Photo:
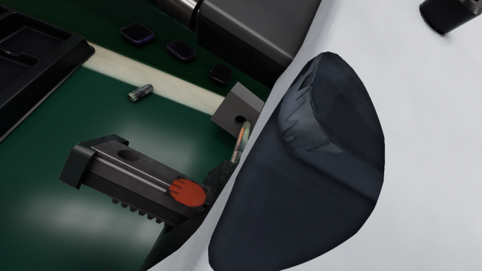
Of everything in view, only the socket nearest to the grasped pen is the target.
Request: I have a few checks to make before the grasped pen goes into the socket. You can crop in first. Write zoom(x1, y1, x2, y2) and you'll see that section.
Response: zoom(200, 80, 300, 180)
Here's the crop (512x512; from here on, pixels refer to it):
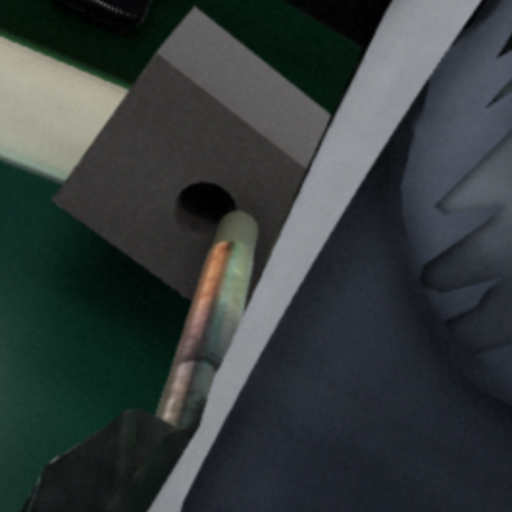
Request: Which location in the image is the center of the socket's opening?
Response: (205, 212)
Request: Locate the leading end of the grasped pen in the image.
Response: (238, 227)
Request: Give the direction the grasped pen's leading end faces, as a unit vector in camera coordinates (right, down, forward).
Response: [0.14, -0.49, 0.86]
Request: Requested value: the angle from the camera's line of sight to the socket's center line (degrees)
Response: 24.5°
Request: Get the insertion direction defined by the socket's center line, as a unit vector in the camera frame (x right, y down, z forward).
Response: [0.14, -0.46, 0.88]
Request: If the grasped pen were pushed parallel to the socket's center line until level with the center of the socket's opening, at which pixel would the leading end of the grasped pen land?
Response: (240, 221)
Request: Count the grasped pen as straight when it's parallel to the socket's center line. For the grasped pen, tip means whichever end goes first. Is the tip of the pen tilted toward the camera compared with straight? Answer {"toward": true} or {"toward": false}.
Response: {"toward": true}
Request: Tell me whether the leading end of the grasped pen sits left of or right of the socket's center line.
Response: right
